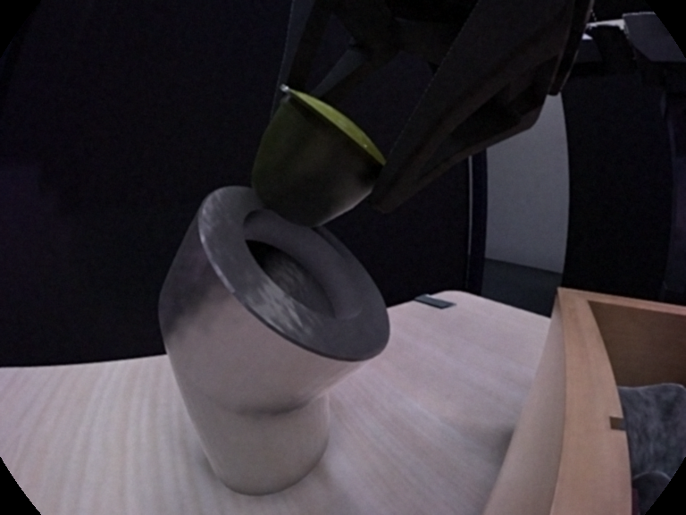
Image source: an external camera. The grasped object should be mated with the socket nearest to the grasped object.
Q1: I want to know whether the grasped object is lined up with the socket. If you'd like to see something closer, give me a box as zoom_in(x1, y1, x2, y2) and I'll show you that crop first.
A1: zoom_in(130, 70, 490, 430)
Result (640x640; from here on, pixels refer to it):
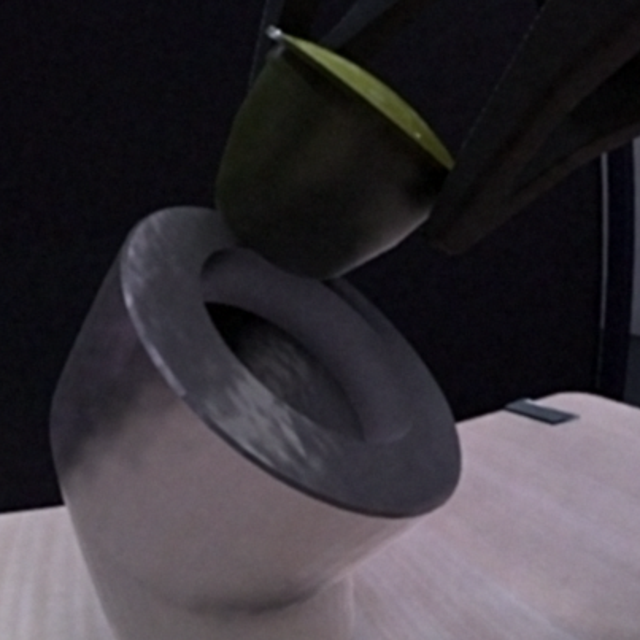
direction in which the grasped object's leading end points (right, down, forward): [-0.65, 0.69, 0.32]
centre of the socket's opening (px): (315, 335)
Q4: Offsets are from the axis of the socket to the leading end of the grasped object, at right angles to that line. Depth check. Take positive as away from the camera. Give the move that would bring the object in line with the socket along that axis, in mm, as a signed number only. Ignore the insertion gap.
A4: -23.0
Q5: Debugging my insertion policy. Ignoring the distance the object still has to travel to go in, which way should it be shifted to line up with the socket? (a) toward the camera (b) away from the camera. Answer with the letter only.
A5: a
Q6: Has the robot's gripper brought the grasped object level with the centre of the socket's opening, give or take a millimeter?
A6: yes
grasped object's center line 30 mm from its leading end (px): (360, 127)
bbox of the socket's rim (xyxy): [199, 247, 414, 443]
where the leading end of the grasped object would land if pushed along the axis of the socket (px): (268, 239)
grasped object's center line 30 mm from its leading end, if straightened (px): (359, 127)
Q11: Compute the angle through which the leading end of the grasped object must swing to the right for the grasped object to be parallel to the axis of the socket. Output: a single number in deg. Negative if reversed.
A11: 0.4
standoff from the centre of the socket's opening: 0.0003 m
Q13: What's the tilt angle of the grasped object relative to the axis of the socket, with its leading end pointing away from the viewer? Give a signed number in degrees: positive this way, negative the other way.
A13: -0.9
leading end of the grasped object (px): (269, 238)
